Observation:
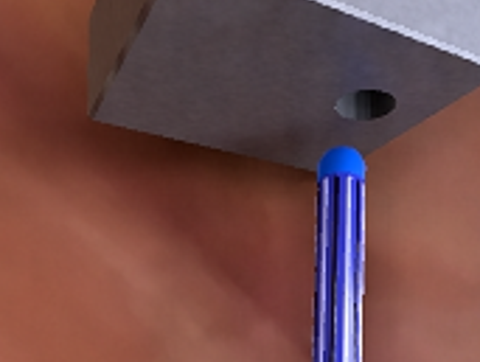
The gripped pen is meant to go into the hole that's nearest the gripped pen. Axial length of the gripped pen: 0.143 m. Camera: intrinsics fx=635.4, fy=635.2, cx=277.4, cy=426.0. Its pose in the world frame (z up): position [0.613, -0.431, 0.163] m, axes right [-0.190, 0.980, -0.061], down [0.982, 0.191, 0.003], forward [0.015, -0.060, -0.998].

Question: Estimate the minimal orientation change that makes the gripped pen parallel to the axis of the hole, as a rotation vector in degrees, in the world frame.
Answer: [-1, 4, 1]

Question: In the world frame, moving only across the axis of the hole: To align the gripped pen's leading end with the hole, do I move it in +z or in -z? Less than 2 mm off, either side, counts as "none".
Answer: +z

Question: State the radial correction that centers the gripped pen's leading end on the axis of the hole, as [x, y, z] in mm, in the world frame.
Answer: [-0.5, 2.9, 5.0]

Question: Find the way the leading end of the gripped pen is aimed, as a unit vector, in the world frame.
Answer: [-0.98, -0.16, -0.08]

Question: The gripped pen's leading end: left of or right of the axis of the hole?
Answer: left

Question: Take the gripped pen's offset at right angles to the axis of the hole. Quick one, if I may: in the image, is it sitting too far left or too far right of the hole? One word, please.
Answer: left

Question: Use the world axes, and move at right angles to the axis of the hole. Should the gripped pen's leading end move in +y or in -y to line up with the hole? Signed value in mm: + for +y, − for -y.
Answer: 3

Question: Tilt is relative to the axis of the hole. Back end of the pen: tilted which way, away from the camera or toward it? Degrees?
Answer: Toward the camera, 4°

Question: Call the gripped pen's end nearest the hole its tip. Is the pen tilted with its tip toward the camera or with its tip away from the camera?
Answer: It's tilted 4° with its tip away from the camera.

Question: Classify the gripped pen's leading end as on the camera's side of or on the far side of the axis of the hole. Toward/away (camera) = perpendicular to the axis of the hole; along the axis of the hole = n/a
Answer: far side

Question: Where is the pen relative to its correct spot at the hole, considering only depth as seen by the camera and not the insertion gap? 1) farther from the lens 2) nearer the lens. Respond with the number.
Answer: 1

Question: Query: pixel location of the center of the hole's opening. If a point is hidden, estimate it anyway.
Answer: (365, 105)

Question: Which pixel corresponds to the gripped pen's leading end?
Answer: (341, 155)

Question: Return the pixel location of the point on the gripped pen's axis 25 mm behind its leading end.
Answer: (337, 328)

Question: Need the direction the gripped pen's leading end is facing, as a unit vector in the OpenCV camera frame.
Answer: [0.03, -1.00, 0.07]

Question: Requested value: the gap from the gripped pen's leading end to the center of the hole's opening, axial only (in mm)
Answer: 5 mm

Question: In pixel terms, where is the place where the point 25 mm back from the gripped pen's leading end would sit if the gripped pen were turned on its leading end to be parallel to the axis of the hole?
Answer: (340, 330)

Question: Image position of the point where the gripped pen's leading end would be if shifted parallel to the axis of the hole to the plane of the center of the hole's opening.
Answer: (341, 123)
